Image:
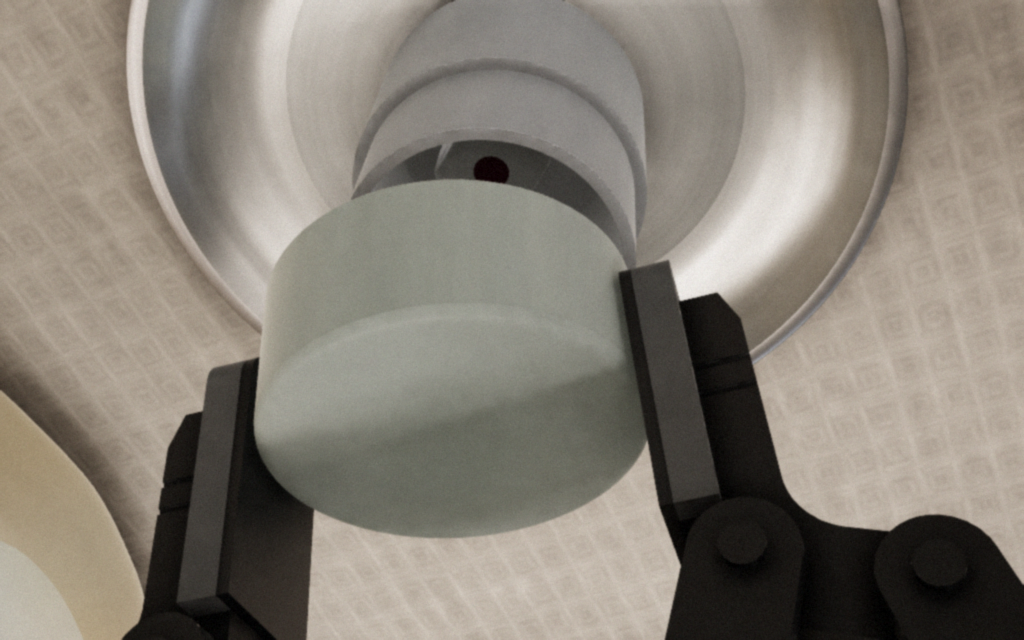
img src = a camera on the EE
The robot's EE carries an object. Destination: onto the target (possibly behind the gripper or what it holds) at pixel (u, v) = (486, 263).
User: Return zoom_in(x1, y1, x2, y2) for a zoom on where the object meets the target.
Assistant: zoom_in(100, 40, 700, 640)
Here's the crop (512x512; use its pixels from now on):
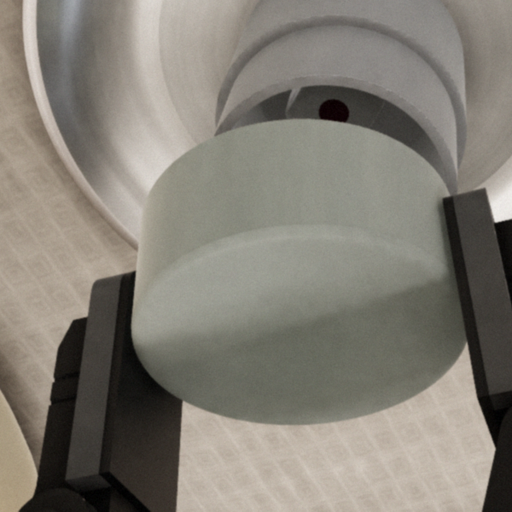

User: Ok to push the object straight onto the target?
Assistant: Not yet. Swing the object's rear end 10° left and 13° closer to the camera, pivoting on its leading end. Shift the object 3.9 mm right. Then push it straight on.

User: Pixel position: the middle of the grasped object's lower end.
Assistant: (299, 232)

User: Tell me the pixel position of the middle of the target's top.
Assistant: (330, 190)

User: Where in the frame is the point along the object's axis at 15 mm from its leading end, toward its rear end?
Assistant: (302, 304)

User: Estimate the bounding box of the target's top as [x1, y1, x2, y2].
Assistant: [204, 74, 457, 291]

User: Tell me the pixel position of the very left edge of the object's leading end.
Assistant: (140, 224)

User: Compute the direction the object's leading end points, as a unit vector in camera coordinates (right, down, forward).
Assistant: [-0.07, -0.76, 0.64]

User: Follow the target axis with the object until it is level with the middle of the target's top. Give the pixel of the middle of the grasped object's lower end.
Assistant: (308, 188)
